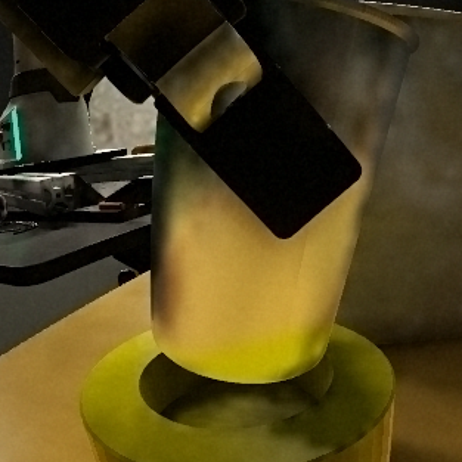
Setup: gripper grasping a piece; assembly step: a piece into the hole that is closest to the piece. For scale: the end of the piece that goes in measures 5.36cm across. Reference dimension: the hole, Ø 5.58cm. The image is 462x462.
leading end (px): (237, 344)
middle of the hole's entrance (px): (235, 371)
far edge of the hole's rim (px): (232, 330)
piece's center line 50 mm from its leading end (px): (261, 173)
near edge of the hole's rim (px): (240, 428)
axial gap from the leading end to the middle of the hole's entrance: 5 mm
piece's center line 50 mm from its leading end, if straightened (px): (228, 172)
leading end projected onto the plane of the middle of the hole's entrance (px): (239, 358)
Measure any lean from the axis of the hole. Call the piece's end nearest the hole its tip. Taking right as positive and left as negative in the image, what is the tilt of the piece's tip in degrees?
-10°
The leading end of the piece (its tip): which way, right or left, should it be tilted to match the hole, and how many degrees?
Right, 10°
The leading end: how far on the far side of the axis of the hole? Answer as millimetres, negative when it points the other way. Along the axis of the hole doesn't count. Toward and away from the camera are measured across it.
8
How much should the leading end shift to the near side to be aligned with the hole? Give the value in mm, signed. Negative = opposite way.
8
